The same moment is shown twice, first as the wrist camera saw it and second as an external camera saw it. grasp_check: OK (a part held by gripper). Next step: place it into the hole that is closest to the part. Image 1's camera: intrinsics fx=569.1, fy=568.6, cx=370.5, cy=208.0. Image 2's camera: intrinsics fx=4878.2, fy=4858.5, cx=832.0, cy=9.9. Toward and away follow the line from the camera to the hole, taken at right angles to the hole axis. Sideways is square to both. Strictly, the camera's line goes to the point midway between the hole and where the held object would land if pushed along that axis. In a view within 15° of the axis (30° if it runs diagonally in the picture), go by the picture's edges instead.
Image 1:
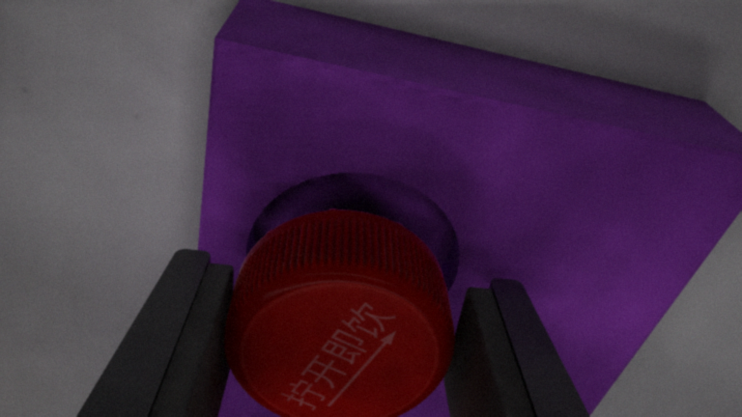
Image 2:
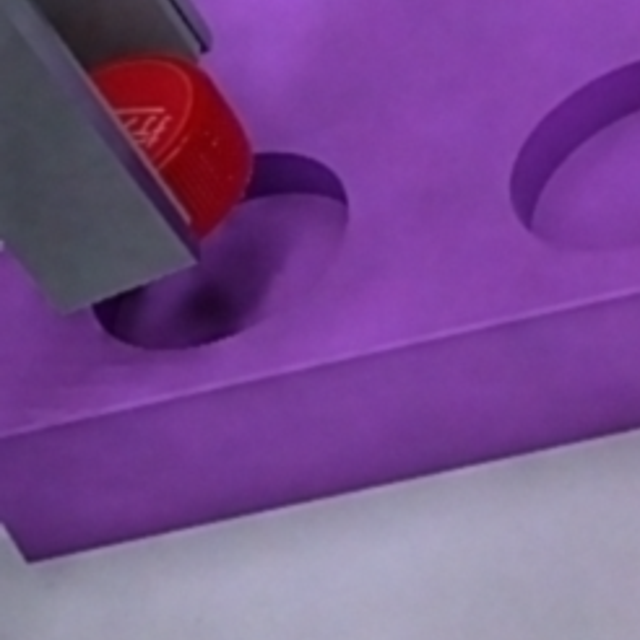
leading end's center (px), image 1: (341, 295)
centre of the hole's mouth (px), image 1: (353, 263)
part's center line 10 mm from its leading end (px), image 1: (340, 345)
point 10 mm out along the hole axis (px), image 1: (352, 306)
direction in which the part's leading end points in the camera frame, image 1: [-0.02, -0.52, 0.85]
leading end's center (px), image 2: (148, 200)
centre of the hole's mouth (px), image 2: (218, 249)
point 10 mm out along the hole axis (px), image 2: (187, 193)
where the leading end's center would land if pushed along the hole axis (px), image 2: (187, 268)
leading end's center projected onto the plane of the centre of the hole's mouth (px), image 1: (344, 242)
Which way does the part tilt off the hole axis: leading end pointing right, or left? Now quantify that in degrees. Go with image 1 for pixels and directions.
1 degree left
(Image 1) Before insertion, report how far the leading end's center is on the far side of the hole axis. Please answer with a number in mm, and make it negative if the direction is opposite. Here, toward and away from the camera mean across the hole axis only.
-4.4
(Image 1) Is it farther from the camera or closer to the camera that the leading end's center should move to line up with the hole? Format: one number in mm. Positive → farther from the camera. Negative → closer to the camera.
4.4
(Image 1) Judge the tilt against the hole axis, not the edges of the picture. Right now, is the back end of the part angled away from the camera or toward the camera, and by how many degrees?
Toward the camera, 3 degrees
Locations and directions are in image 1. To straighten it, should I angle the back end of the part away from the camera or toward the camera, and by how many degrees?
Away from the camera, 3 degrees
